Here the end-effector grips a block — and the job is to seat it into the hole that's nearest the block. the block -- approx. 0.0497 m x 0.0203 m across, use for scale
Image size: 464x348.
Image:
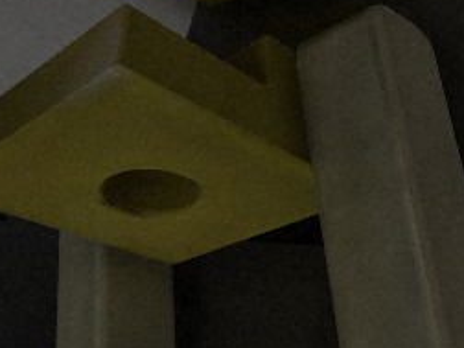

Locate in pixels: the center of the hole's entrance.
[305, 192]
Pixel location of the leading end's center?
[259, 185]
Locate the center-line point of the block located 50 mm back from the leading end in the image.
[29, 79]
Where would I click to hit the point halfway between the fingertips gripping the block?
[219, 100]
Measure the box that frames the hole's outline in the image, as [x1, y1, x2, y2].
[213, 137, 417, 252]
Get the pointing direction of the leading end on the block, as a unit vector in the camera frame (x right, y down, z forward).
[0.68, 0.43, 0.59]
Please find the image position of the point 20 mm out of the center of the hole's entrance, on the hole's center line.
[238, 160]
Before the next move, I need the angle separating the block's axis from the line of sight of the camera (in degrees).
49°
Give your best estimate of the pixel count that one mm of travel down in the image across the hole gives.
4.9
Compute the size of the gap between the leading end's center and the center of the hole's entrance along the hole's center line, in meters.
0.0125 m
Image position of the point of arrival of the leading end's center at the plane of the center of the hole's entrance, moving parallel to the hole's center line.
[300, 204]
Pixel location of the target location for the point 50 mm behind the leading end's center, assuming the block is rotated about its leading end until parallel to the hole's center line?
[31, 78]
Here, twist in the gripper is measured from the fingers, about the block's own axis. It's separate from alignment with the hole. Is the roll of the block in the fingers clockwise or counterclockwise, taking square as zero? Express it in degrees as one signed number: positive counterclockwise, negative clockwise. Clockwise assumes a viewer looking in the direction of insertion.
+2
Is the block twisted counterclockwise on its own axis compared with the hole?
Yes
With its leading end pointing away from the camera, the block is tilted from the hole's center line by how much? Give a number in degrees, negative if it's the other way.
0
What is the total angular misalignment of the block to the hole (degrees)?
1°
